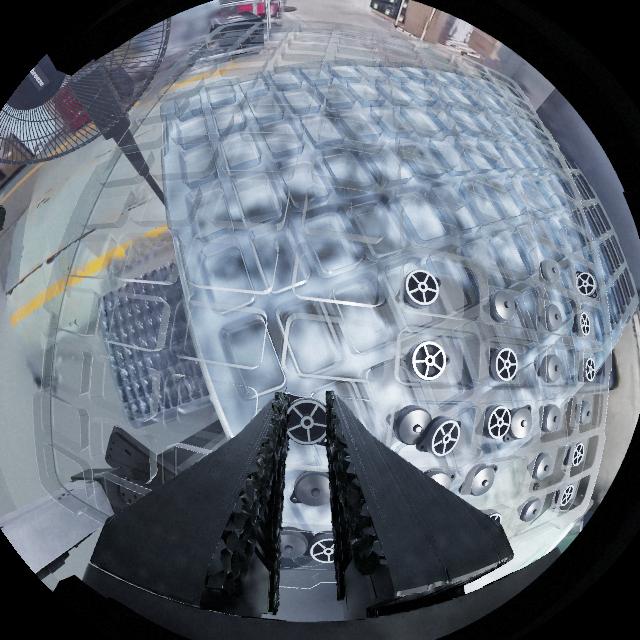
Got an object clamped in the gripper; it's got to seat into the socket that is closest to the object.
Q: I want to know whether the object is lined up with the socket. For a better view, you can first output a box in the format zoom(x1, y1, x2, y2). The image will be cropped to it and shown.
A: zoom(190, 260, 410, 480)
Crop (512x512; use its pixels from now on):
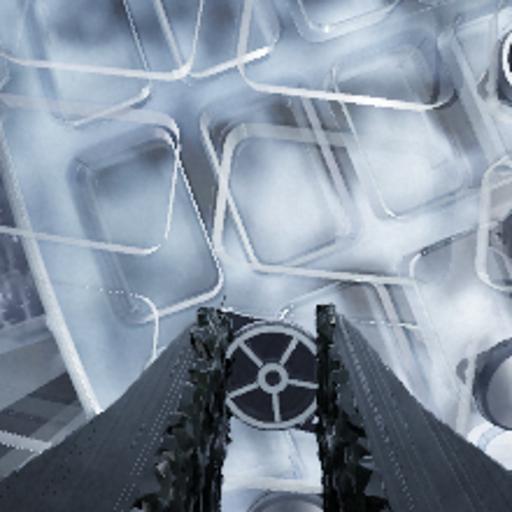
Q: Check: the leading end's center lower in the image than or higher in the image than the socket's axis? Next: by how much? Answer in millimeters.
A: higher, 3.7 mm
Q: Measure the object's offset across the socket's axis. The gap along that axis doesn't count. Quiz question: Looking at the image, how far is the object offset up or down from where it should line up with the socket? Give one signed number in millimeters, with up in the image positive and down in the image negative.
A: +3.7 mm
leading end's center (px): [272, 371]
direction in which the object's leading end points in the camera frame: [-0.05, 0.21, 0.98]
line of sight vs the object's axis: 9.6 degrees
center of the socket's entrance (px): [315, 390]
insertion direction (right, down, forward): [-0.06, 0.17, 0.98]
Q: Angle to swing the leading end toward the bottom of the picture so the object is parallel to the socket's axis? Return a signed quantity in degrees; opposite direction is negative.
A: -2.0
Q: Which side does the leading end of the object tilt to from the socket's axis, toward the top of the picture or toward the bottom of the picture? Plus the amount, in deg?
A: down, 2.0 degrees
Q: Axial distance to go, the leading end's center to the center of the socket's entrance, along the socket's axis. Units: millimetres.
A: Can't tell exactly from nearly end-on: roughly 0 to 6 mm. A side view would help.
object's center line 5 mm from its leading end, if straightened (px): [273, 377]
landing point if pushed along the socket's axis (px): [272, 370]
